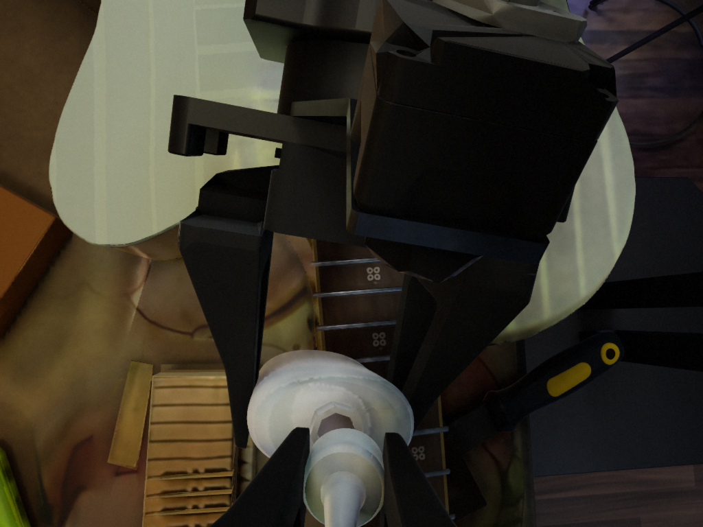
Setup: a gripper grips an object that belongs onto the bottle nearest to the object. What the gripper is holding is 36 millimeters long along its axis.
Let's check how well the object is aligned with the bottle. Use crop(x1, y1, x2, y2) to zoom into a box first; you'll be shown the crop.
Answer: crop(230, 327, 430, 527)
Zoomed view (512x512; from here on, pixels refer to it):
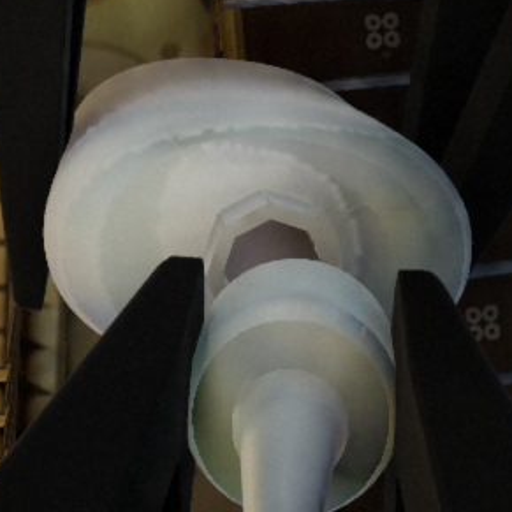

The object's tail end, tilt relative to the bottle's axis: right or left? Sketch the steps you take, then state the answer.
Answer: Leading end at (295, 359)
20 mm back along its center line: (286, 472)
If it were straight, that would be at (331, 444)
The difference has a component of 44.5 px left
At about 14.9 px/mm, that's 44.5 / 14.9 = 3.0 mm
Its tail end leans asin(3.0 / 20) = 9° that way, so its leading end points right
So: Left

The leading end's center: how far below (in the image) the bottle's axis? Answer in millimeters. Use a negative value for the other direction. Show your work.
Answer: Leading end at (295, 359), bottle at (274, 271)
Gap along the axis ≈ 13.7 mm
Pushed straight on, it lands at (278, 317)
Its miss has a component of 45.6 px down in the image
Scale that way ≈ 11.23 px/mm
Offset = 45.6 / 11.23 = 4.1 mm
So: 4.1

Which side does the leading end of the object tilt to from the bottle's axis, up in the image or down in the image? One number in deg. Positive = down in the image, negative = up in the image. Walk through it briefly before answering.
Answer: Leading end at (295, 359)
20 mm back along its center line: (286, 472)
If it were straight, that would be at (331, 444)
The difference has a component of 26.9 px down in the image
At about 15.63 px/mm, that's 26.9 / 15.63 = 1.7 mm
Its tail end leans asin(1.7 / 20) = 5° that way, so its leading end points up in the image
So: -5

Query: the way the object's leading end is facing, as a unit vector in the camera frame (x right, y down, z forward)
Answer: [0.02, 0.01, 1.00]

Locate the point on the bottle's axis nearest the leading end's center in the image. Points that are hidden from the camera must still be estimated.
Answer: (291, 308)
